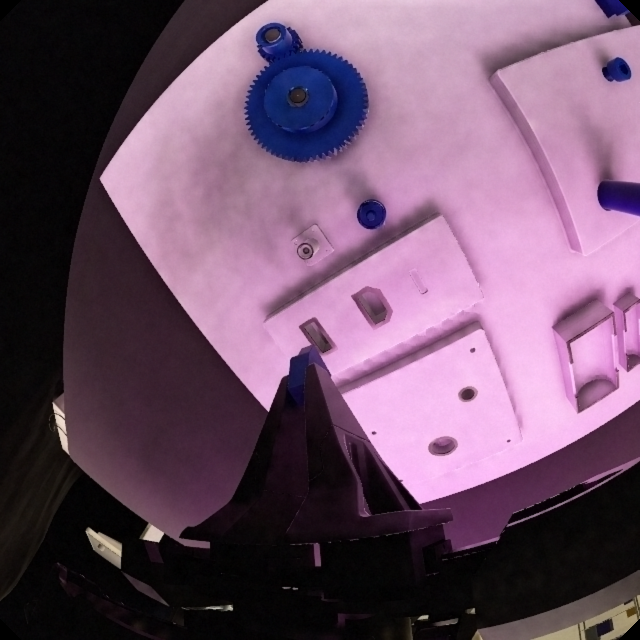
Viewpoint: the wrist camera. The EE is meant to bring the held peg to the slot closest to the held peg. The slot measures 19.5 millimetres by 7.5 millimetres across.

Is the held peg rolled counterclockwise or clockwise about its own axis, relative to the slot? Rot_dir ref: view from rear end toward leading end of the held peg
Clockwise
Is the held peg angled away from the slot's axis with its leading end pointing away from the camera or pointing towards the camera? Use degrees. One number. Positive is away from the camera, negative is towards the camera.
0
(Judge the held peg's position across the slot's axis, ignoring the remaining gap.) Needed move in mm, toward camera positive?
-6.3 mm
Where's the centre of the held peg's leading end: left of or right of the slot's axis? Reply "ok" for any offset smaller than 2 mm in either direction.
Right
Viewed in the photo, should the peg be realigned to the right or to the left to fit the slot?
Left
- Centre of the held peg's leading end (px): [316, 362]
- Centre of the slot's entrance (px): [318, 337]
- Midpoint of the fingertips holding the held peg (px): [304, 375]
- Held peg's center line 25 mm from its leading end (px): [303, 394]
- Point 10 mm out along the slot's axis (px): [314, 346]
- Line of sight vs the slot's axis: 30°
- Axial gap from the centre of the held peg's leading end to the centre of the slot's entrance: 32.2 mm
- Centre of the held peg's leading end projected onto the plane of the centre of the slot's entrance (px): [328, 331]
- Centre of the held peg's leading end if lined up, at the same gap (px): [305, 368]
